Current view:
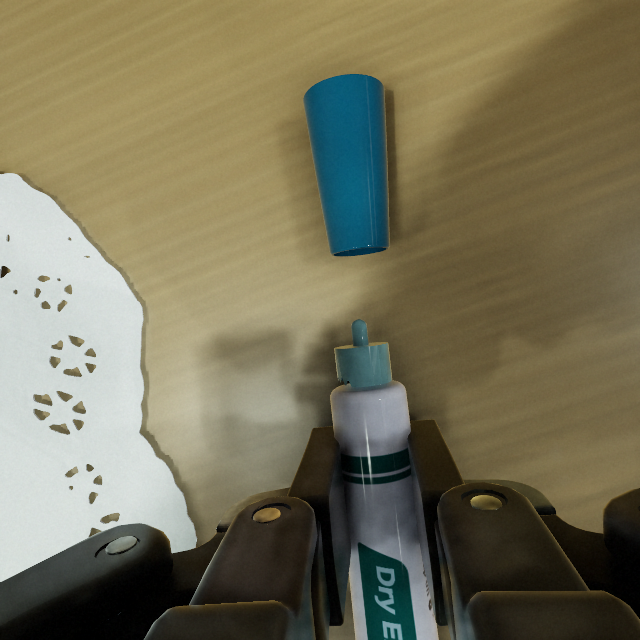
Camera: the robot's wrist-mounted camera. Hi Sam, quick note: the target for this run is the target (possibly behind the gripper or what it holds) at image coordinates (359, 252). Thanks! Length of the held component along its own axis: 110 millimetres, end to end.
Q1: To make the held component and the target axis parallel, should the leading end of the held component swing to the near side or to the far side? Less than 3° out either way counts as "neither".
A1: neither
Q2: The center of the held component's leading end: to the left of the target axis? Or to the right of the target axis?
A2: Left
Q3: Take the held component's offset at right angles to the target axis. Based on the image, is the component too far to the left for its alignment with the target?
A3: Yes
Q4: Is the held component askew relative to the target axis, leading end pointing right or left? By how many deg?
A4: Left, 1°
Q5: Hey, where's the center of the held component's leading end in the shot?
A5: (358, 318)
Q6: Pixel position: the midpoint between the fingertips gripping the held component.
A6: (377, 466)
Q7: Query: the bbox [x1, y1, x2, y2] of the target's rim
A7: [333, 247, 386, 256]
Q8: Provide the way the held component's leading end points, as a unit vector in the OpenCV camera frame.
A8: [-0.12, -0.99, 0.00]
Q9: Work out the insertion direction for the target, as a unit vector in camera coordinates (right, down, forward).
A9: [-0.11, -0.99, -0.02]
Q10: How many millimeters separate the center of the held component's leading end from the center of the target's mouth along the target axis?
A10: 14.5 mm
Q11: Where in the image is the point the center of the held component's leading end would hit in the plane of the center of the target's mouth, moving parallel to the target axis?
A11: (350, 251)
